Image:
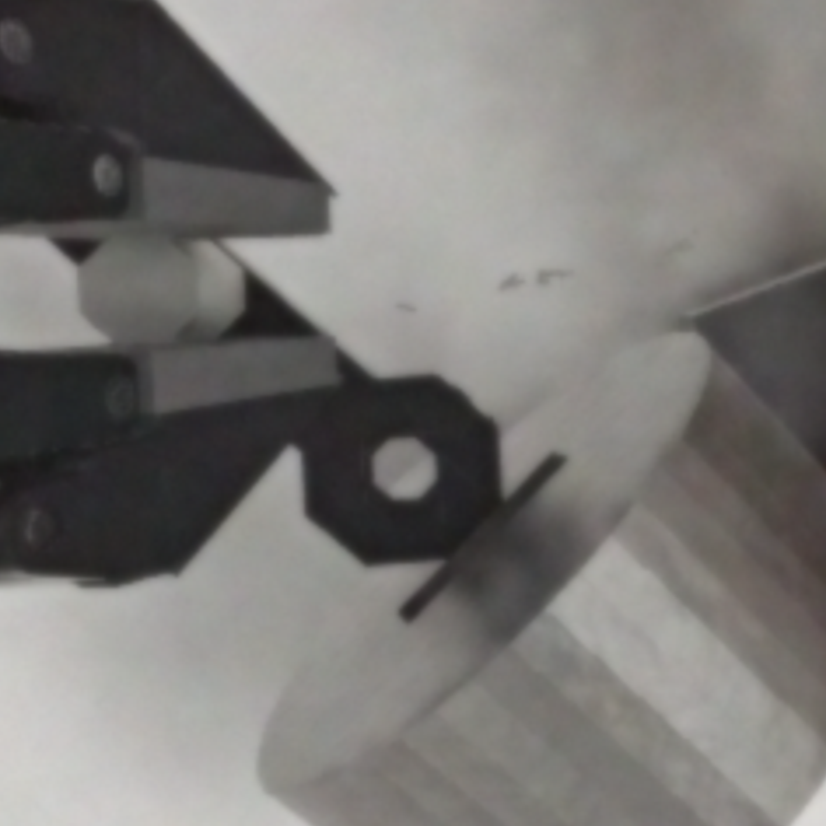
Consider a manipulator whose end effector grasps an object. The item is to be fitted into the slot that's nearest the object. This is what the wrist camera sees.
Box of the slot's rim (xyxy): [396, 451, 570, 626]

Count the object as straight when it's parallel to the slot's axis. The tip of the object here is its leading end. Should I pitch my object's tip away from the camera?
Yes.

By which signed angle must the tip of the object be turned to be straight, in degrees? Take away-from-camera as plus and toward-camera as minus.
+10°
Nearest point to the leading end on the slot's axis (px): [473, 525]

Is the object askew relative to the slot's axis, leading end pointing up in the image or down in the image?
Up

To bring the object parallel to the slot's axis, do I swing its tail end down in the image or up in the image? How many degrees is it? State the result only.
Up, 2°

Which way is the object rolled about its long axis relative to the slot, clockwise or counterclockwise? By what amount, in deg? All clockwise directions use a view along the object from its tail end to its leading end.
Clockwise, 11°

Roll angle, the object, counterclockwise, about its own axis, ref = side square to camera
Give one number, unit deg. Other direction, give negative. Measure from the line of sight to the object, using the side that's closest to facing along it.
-10
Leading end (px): [475, 528]
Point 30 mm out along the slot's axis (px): [325, 387]
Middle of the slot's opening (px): [483, 534]
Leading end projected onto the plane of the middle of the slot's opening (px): [485, 537]
